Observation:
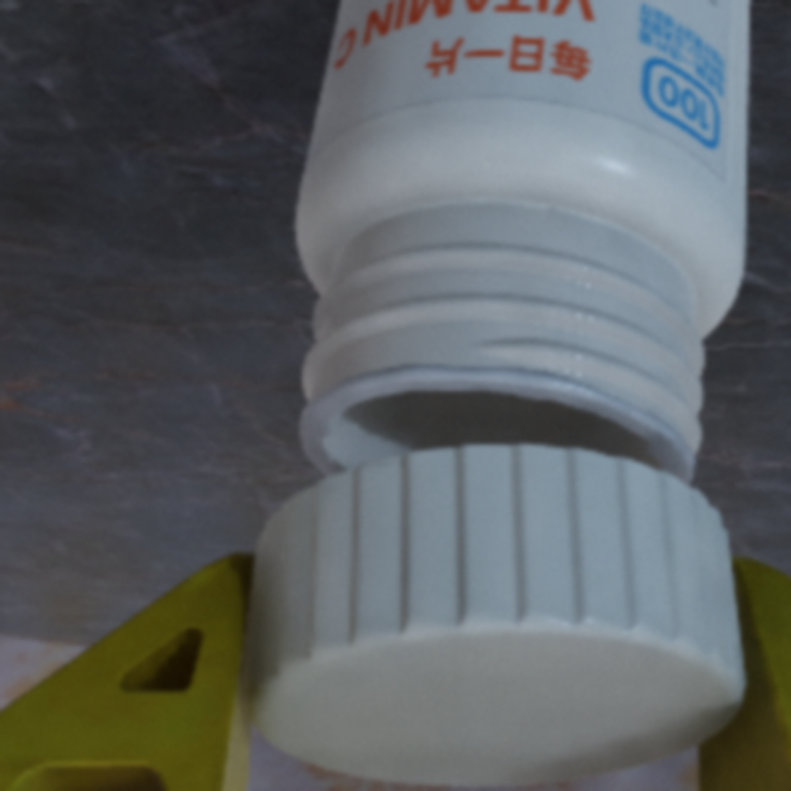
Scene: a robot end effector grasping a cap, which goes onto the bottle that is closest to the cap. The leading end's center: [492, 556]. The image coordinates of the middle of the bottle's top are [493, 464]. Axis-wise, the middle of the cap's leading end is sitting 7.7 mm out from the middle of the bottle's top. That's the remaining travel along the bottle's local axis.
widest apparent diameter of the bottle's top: 400 px
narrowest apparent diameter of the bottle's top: 150 px
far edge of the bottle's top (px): [486, 530]
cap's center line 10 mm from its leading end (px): [496, 665]
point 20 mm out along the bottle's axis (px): [468, 686]
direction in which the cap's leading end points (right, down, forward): [-0.03, -0.83, 0.56]
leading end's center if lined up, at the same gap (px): [484, 546]
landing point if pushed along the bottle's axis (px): [502, 476]

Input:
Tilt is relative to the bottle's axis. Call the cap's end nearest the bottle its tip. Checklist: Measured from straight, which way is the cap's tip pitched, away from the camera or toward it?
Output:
The tip is pitched 7° away from the camera.

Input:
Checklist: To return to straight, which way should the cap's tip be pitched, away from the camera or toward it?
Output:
The tip should be pitched 7° toward the camera.

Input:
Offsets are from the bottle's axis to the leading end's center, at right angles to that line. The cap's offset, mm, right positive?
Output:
1 mm

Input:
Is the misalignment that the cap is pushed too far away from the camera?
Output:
Yes

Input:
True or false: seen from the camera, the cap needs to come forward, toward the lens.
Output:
True
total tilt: 10 deg
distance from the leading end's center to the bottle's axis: 3 mm
